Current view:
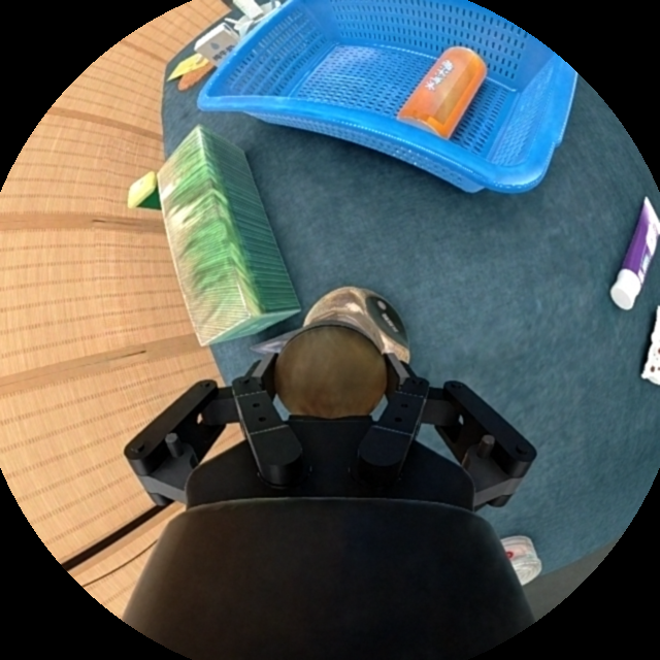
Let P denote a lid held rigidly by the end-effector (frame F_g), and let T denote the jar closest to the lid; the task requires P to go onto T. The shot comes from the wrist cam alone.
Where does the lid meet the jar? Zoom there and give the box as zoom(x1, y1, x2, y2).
zoom(230, 290, 420, 480)
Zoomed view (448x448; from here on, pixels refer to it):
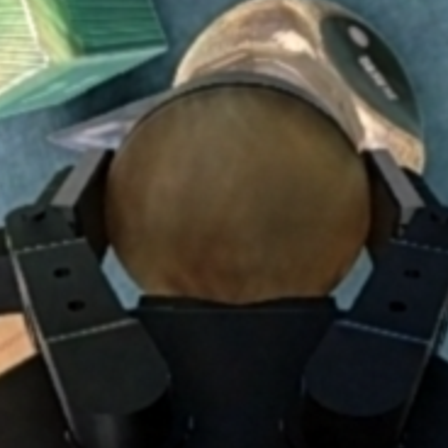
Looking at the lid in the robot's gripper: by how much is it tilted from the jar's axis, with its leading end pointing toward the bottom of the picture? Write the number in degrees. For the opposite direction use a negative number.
-4
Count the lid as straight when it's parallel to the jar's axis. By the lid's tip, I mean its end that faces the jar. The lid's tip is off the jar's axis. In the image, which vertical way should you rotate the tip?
Down
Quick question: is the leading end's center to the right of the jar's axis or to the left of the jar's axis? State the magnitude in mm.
left, 0.5 mm
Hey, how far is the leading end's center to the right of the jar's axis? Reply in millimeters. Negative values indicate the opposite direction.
-0.5
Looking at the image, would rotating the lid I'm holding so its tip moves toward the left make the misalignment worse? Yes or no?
Yes
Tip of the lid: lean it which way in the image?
Right
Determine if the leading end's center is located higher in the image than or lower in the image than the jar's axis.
lower
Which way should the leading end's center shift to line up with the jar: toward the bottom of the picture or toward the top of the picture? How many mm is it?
up, 7.8 mm
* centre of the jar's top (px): [255, 152]
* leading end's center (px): [237, 191]
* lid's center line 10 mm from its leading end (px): [237, 205]
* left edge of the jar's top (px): [163, 143]
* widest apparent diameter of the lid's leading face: 242 px
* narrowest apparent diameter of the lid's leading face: 224 px
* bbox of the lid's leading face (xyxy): [116, 70, 359, 295]
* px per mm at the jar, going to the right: 3.3
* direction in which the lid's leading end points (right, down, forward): [0.01, -0.21, 0.98]
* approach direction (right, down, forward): [0.35, -0.13, 0.93]
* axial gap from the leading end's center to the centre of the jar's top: 13.2 mm
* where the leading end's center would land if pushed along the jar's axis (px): [253, 178]
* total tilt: 21°
